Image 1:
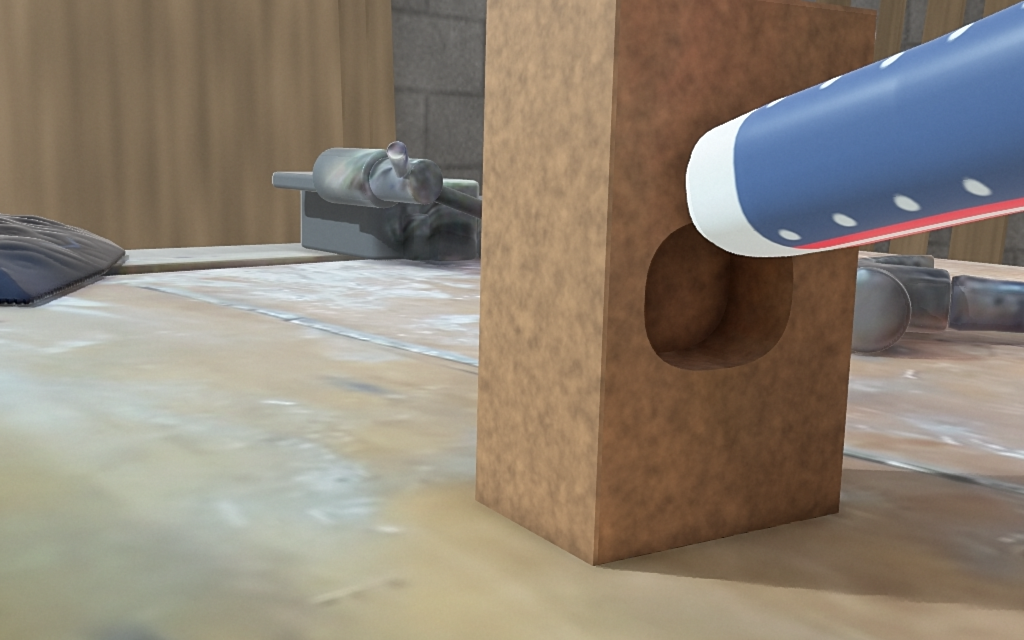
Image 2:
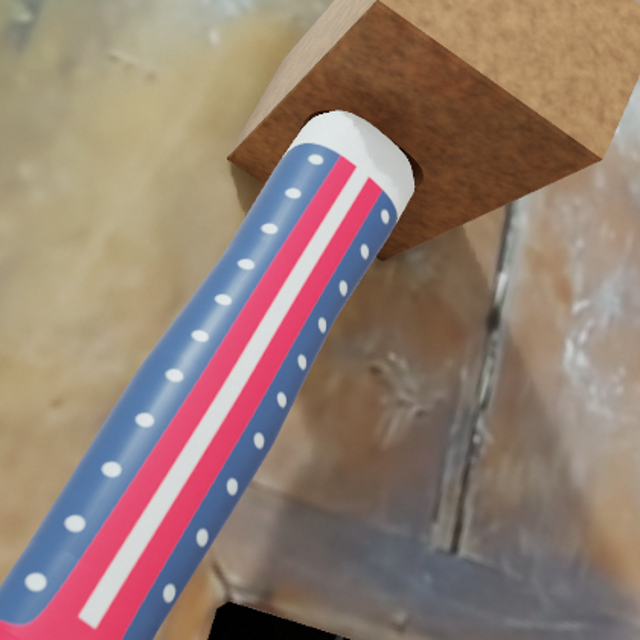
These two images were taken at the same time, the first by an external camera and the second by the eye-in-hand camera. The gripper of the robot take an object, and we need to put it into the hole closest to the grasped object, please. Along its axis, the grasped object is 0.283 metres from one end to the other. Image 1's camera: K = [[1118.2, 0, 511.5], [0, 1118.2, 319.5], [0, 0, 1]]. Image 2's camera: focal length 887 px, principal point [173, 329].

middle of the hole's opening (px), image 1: [722, 294]
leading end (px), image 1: [749, 194]
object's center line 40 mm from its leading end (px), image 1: [931, 140]
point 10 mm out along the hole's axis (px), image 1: [762, 302]
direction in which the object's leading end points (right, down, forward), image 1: [-0.41, 0.08, 0.91]
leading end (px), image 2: [363, 151]
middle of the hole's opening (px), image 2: [360, 154]
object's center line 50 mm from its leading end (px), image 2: [273, 292]
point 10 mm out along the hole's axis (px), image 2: [344, 184]
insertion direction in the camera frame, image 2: [0.47, -0.84, 0.27]
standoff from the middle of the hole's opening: 9.8 mm
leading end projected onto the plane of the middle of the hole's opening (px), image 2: [380, 119]
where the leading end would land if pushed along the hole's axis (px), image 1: [709, 191]

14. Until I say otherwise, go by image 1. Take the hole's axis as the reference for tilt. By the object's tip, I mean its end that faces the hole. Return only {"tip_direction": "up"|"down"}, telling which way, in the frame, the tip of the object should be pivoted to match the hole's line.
{"tip_direction": "up"}

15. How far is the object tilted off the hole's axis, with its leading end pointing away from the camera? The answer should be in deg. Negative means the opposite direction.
9

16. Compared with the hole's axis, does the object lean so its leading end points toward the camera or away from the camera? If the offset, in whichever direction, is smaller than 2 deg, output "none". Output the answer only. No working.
away

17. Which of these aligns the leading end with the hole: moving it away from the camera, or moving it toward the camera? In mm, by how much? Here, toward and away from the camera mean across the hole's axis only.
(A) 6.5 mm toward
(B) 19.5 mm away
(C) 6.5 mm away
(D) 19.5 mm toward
C

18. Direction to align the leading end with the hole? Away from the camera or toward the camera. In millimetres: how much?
away, 6.5 mm

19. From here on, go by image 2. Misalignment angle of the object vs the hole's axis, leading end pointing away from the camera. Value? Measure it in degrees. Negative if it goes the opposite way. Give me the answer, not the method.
15

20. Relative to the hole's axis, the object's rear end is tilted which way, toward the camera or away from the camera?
toward
